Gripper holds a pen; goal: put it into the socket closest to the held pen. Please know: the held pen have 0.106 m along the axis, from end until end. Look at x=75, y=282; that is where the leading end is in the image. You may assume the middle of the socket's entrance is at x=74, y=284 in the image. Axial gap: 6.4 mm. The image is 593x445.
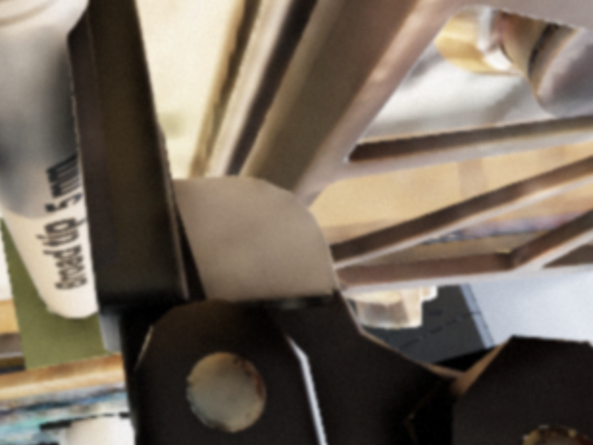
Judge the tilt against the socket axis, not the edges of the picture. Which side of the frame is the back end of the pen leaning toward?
Left
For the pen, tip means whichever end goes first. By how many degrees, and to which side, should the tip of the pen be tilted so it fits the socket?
4° to the left
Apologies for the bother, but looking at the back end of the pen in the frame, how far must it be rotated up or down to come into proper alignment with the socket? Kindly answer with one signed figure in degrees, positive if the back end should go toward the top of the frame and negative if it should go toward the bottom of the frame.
-20°
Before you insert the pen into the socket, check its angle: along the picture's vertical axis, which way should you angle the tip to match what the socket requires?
Up
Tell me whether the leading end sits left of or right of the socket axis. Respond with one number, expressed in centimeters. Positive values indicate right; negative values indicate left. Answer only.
0.02
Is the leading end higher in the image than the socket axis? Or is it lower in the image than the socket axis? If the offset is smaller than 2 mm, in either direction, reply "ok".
ok
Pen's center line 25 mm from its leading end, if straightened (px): x=73, y=287
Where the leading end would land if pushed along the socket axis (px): x=75, y=281
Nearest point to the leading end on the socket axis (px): x=74, y=285
